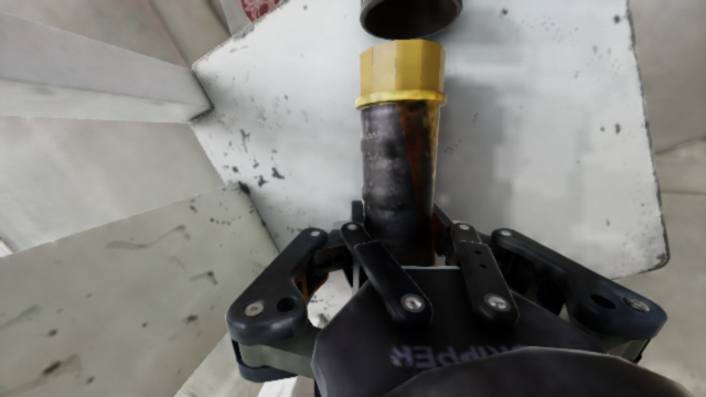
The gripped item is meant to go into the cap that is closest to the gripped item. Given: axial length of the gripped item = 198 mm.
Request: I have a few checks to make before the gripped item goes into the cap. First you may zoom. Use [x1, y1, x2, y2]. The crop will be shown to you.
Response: [180, 0, 550, 370]
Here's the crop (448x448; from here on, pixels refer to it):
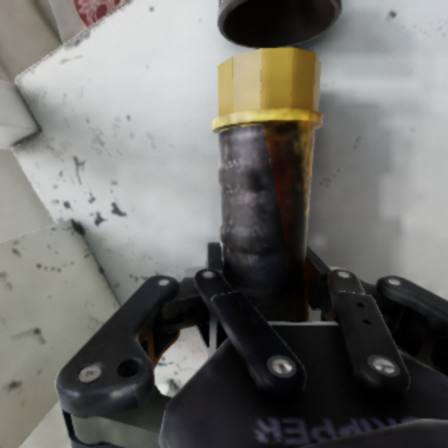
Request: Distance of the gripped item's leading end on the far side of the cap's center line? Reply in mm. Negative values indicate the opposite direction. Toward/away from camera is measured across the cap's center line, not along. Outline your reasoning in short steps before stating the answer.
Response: Leading end at (266, 68), cap at (276, 24)
Gap along the axis ≈ 17.6 mm
Pushed straight in, it lands at (268, 24)
Its miss has a component of 1.1 px closer to the camera
Scale that way ≈ 1.14 px/mm
Offset = 1.1 / 1.14 = 1.0 mm
Answer: -1.0
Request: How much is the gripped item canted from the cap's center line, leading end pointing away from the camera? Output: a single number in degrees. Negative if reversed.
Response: 0
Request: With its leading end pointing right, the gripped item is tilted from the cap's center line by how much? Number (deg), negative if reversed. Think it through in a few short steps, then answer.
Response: Leading end at (266, 68)
50 mm back along its center line: (264, 181)
If it were straight, that would be at (263, 181)
The difference has a component of 1.4 px right
At about 2.07 px/mm, that's 1.4 / 2.07 = 0.7 mm
Its back end leans asin(0.7 / 50) = 1° that way, so its leading end points left
Answer: -1
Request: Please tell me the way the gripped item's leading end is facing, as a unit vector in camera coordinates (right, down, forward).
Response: [-0.03, -0.97, -0.23]
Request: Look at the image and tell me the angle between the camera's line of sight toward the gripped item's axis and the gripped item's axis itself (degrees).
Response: 73°
